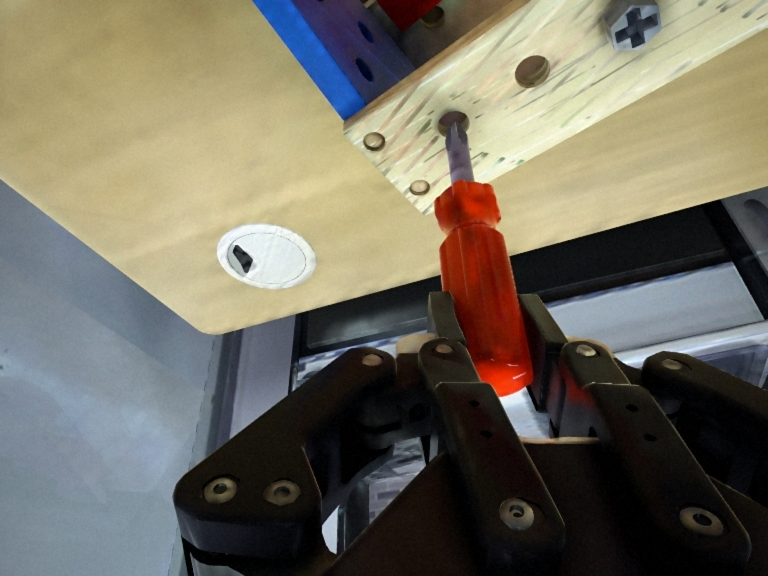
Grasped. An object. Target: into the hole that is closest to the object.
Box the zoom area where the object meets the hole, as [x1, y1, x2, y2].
[400, 80, 500, 180]
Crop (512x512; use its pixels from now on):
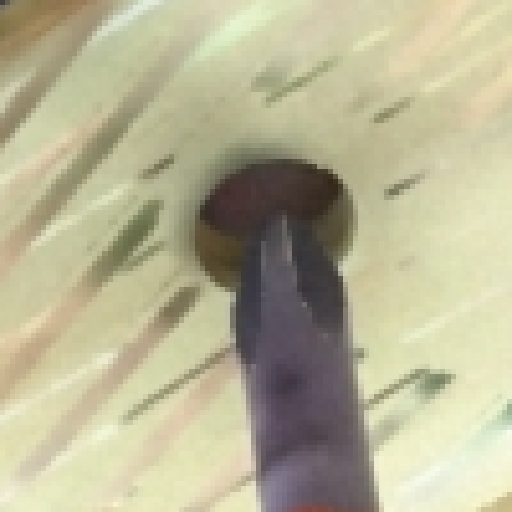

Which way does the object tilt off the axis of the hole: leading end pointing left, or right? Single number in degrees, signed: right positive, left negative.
1

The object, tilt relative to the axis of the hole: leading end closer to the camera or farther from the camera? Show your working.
Leading end at (278, 232)
30 mm back along its center line: (308, 436)
If it were straight, that would be at (316, 449)
The difference has a component of 14.1 px closer to the camera
At about 9.53 px/mm, that's 14.1 / 9.53 = 1.5 mm
Its rear end leans asin(1.5 / 30) = 3° that way, so its leading end points farther from the camera
Final answer: Farther

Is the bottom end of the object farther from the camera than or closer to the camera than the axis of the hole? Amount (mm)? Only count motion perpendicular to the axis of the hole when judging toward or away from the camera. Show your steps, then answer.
Leading end at (278, 232), hole at (275, 231)
Gap along the axis ≈ 5.1 mm
Pushed straight in, it lands at (273, 198)
Its miss has a component of 32.3 px closer to the camera
Scale that way ≈ 9.34 px/mm
Offset = 32.3 / 9.34 = 3.5 mm
Final answer: Closer, 3.5 mm

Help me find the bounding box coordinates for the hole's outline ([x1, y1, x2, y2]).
[195, 160, 356, 298]

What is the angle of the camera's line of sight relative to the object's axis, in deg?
33 deg

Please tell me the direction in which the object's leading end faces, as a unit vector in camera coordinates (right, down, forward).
[0.01, -0.76, 0.65]

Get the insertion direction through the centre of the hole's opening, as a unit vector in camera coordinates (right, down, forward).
[-0.02, -0.79, 0.61]

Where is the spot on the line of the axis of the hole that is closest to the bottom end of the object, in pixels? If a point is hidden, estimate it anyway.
(281, 264)

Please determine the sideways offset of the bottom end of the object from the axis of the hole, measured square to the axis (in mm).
3.5 mm
